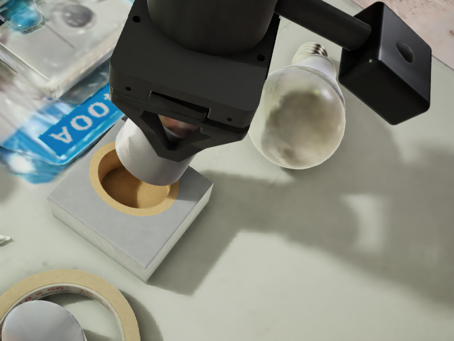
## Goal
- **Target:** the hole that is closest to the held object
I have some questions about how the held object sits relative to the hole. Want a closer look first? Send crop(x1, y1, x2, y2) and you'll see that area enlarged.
crop(70, 80, 270, 280)
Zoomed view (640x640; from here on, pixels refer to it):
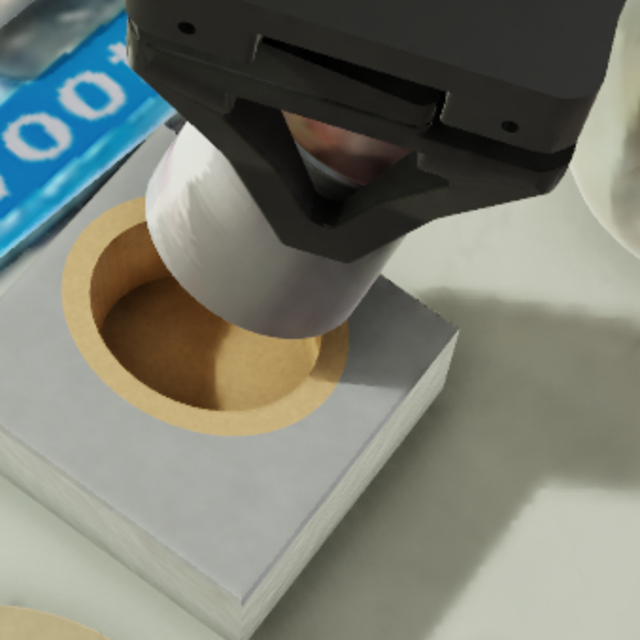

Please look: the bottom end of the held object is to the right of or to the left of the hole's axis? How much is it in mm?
9.9 mm right

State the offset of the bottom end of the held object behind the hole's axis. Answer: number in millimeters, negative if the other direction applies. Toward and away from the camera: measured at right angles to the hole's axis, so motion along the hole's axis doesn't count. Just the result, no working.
9.4

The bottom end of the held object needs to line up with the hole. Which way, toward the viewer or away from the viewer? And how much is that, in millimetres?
9.4 mm toward

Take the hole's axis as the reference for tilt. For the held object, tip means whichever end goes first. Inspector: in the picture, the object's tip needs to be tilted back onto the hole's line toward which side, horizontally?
Right
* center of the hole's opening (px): [205, 311]
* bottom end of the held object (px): [255, 239]
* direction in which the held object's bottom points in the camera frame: [-0.41, 0.41, 0.82]
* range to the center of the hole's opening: 40.7 cm
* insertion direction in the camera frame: [-0.13, 0.42, 0.90]
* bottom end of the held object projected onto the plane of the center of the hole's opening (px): [253, 271]
